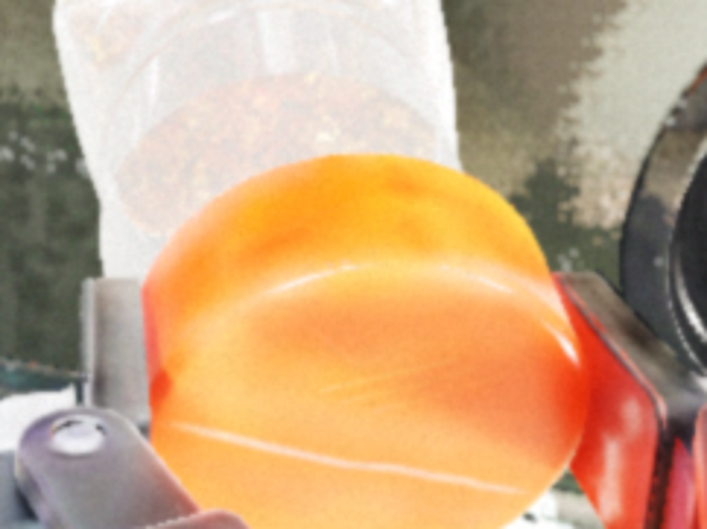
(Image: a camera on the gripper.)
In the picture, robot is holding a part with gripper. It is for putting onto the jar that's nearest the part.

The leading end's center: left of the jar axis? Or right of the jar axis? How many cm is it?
0.5 cm right
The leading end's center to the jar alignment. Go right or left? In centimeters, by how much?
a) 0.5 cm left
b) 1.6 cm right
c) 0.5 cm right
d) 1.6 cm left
a
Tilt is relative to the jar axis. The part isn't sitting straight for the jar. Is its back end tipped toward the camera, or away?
Away
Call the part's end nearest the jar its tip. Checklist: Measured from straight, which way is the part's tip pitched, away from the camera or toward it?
The tip is pitched 4° toward the camera.
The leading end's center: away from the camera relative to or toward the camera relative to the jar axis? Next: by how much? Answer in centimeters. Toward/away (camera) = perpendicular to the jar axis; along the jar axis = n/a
1.0 cm away
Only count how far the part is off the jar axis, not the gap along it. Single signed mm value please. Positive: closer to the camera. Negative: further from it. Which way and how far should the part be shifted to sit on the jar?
10
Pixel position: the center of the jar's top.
(286, 239)
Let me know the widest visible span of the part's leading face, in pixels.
415
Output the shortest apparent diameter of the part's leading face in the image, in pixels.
304
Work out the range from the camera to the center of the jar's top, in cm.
17.0 cm
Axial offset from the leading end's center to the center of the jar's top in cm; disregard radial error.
0.6 cm
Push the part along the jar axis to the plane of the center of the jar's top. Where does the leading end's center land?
(333, 292)
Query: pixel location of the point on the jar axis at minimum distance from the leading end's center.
(290, 266)
